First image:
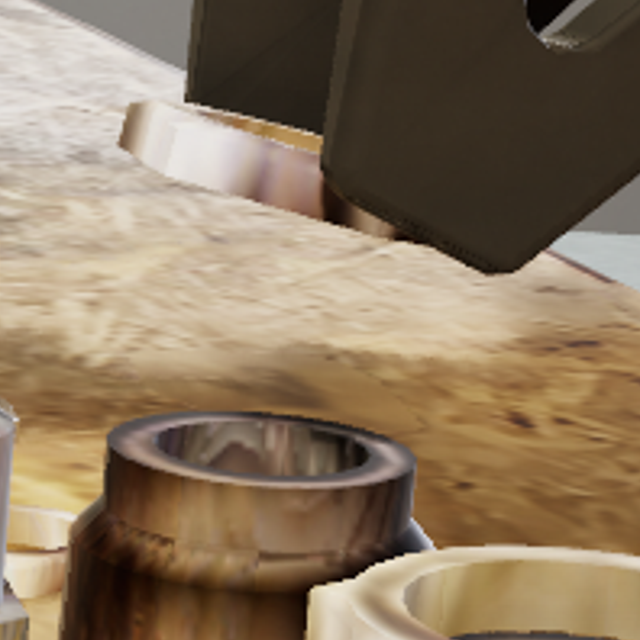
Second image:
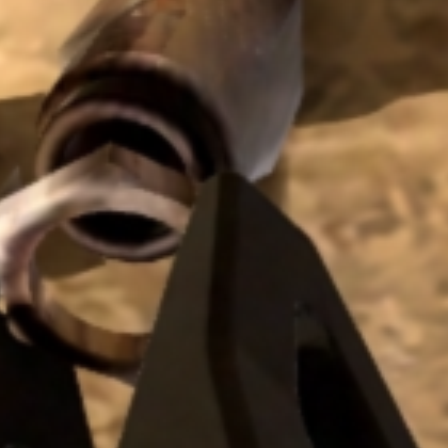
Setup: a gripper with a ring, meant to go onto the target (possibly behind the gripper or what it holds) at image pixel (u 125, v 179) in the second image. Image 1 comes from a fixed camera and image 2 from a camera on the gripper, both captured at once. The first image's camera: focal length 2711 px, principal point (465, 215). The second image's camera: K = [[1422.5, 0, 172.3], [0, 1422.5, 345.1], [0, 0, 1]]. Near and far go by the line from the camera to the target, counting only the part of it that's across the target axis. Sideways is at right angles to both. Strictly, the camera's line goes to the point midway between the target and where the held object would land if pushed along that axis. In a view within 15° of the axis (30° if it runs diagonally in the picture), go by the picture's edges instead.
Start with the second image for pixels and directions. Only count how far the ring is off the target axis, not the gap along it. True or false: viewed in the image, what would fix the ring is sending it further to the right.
False

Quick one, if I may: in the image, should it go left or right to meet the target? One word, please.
left

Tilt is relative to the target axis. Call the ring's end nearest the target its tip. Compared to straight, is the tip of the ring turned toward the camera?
Yes

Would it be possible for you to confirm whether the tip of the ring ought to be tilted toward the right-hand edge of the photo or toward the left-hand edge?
It ought to be tilted toward the right-hand edge.

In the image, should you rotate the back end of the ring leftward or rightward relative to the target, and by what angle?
Leftward, 10°

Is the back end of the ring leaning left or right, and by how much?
Right, 10°
